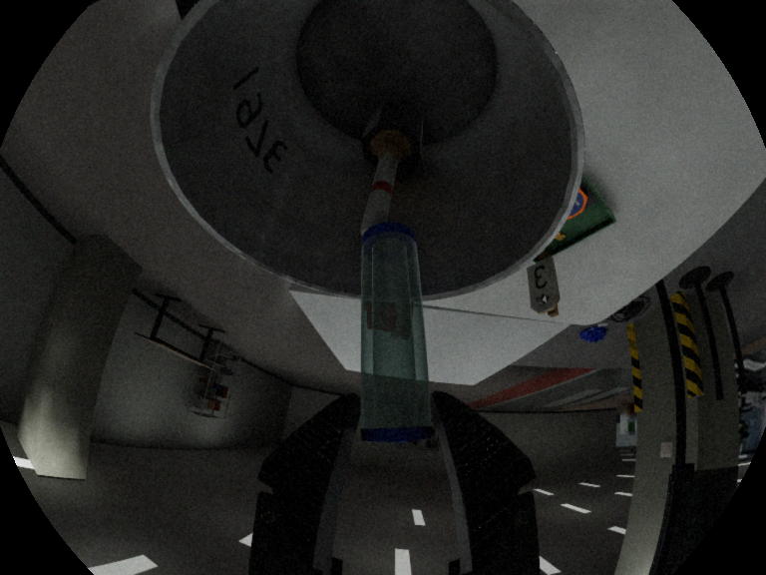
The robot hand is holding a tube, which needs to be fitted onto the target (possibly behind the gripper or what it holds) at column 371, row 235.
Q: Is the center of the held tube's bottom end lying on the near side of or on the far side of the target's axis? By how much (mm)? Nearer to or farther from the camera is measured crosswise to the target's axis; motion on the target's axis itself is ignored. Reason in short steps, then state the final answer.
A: Leading end at (388,239), target at (371,235)
Gap along the axis ≈ 3.0 mm
Pushed straight on, it lands at (389,235)
Its miss has a component of 3.7 px to the near side
Scale that way ≈ 1.16 px/mm
Offset = 3.7 / 1.16 = 3.2 mm
=> Near side, 3.2 mm
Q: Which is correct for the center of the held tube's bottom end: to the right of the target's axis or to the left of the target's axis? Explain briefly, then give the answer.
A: Leading end at (388,239), target at (371,235)
Gap along the axis ≈ 3.0 mm
Pushed straight on, it lands at (389,235)
Its miss has a component of 17.8 px right
Scale that way ≈ 1.89 px/mm
Offset = 17.8 / 1.89 = 9.4 mm
=> Right
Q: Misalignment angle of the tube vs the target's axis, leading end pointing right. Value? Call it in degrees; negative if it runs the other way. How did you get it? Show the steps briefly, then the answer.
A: Leading end at (388,239)
50 mm back along its center line: (392,331)
If it were straight, that would be at (372,330)
The difference has a component of 19.7 px right
At about 2.3 px/mm, that's 19.7 / 2.3 = 8.6 mm
Its back end leans asin(8.6 / 50) = 10° that way, so its leading end points left
=> -10
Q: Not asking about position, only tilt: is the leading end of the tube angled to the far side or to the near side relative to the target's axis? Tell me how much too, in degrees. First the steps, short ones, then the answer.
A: If it were straight, the tube would be seen about 53° from end-on
It's seen about 52° from end-on
Its back end leans 53 - 52 = 1° to the near side, so its leading end points to the far side
=> Far side, 1°
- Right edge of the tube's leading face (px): (415,241)
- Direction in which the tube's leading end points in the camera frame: [-0.02, -0.88, 0.47]
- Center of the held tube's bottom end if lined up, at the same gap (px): (370,239)
